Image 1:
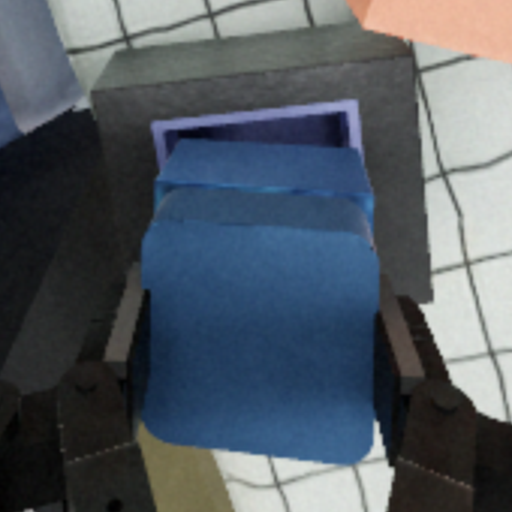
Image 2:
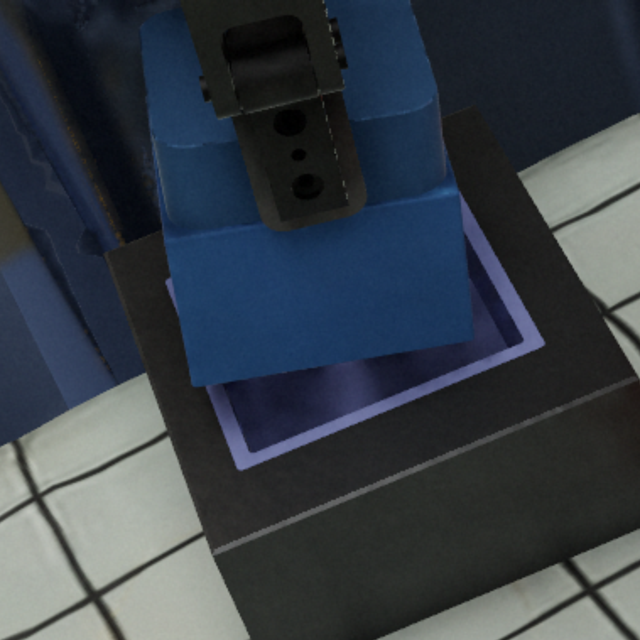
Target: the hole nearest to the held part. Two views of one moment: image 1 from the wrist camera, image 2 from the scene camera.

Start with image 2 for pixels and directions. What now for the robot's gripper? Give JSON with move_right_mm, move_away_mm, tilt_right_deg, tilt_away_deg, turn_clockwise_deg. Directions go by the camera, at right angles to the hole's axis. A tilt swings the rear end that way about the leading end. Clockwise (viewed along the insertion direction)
{"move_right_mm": 4.2, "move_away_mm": -0.5, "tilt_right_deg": -10, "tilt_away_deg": -4, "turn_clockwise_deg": -8}
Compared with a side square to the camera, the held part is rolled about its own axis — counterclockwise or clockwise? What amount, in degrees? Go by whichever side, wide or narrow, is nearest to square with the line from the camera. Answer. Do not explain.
counterclockwise, 2 degrees
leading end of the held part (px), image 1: x=266, y=231
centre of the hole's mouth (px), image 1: x=265, y=203
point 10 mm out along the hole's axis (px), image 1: x=266, y=220
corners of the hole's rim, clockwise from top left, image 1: x=162, y=130, x=347, y=110, x=364, y=274, x=190, y=289
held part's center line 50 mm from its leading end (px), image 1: x=257, y=321
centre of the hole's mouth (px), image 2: x=347, y=311
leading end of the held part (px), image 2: x=318, y=285
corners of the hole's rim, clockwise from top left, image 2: x=182, y=283, x=436, y=180, x=525, y=341, x=250, y=454
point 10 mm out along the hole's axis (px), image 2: x=335, y=279
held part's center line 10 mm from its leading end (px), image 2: x=312, y=248
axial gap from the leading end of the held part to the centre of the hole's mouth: 10 mm
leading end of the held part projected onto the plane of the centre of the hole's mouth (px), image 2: x=329, y=316
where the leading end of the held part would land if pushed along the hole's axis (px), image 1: x=265, y=214
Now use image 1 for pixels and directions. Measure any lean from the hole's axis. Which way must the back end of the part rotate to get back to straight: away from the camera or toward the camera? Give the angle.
Away from the camera, 10°
